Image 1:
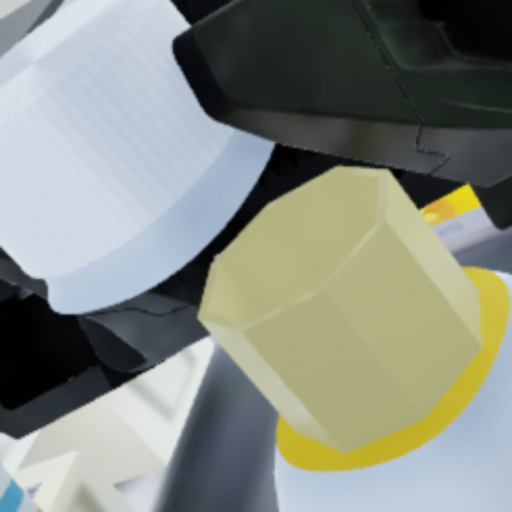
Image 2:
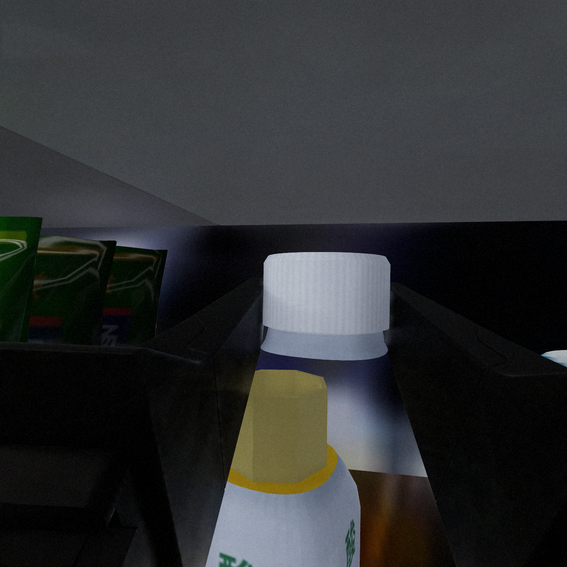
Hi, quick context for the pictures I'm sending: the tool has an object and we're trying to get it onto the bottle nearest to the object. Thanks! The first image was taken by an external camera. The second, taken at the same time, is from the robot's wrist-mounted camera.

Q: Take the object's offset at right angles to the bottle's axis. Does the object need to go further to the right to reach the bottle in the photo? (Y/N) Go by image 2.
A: N
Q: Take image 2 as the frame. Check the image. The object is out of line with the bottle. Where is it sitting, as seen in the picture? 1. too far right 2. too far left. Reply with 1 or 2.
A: 1
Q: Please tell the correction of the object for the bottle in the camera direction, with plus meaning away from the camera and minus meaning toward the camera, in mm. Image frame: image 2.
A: +3 mm
